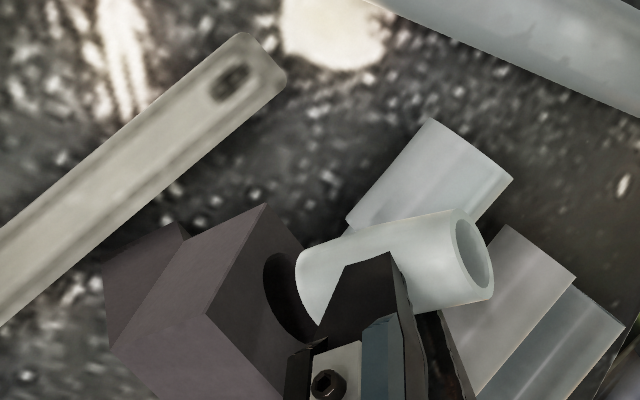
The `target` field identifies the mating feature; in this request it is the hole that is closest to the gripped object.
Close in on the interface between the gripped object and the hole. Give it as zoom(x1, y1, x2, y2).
zoom(260, 90, 570, 400)
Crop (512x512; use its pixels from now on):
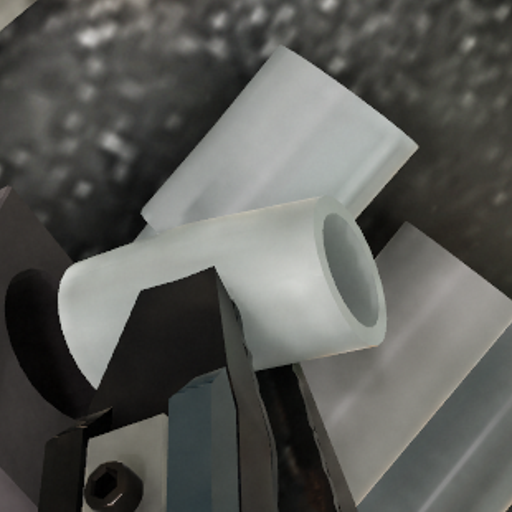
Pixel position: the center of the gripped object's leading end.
(105, 333)
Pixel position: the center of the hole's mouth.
(60, 344)
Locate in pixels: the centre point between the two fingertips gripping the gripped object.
(219, 272)
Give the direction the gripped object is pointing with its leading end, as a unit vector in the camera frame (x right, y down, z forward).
[-0.79, 0.28, 0.55]
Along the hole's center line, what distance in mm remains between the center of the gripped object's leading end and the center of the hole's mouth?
6.6 mm
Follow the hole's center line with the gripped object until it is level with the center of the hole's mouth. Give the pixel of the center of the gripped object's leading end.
(68, 346)
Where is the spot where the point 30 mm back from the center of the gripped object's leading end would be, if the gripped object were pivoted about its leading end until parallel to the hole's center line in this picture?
(296, 263)
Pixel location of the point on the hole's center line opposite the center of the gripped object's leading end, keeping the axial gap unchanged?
(97, 331)
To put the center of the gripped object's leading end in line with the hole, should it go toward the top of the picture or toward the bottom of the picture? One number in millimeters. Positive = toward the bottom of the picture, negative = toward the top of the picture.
-0.6
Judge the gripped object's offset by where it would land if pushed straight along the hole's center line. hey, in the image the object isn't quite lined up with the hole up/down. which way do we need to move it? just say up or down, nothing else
up
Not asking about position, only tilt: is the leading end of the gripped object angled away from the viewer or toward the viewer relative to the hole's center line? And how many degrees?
away, 1 deg
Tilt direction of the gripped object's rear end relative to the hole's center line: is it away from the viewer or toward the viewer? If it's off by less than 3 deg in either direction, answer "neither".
neither
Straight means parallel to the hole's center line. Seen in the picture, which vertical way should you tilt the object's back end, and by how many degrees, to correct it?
Up, 5°
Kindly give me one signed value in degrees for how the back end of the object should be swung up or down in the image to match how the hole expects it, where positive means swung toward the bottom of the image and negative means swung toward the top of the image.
-5°
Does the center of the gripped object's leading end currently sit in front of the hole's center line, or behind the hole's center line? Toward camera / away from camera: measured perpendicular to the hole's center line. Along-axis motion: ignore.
behind
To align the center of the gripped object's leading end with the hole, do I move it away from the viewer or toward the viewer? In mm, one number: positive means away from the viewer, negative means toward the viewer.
-1.8
